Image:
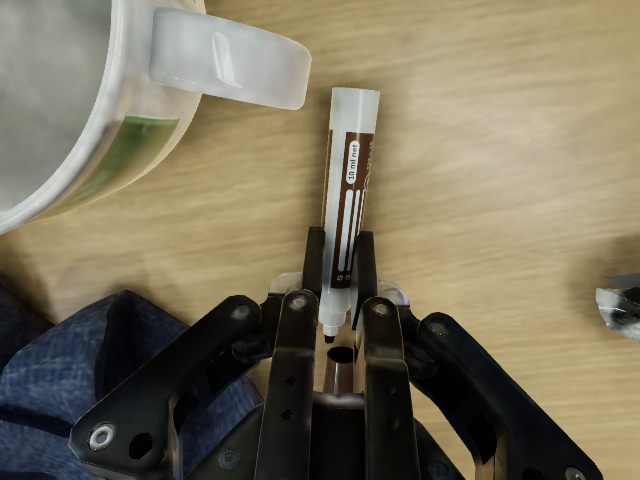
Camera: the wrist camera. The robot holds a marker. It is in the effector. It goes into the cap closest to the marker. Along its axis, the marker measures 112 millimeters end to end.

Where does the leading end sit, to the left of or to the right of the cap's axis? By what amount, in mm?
Left, 6.5 mm
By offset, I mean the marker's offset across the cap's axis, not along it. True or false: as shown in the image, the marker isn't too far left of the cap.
False
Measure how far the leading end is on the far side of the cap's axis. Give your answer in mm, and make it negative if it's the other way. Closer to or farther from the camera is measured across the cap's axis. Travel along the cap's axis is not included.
0.3
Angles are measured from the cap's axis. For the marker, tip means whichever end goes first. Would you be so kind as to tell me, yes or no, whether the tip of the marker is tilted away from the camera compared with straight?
Yes
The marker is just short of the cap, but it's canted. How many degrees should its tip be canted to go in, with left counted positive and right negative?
-3°
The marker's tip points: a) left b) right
a
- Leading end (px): (329, 344)
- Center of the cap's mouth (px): (342, 354)
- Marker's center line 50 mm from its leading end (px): (340, 244)
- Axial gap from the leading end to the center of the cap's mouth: 4.8 mm
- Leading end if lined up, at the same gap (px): (343, 345)
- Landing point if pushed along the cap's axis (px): (329, 353)
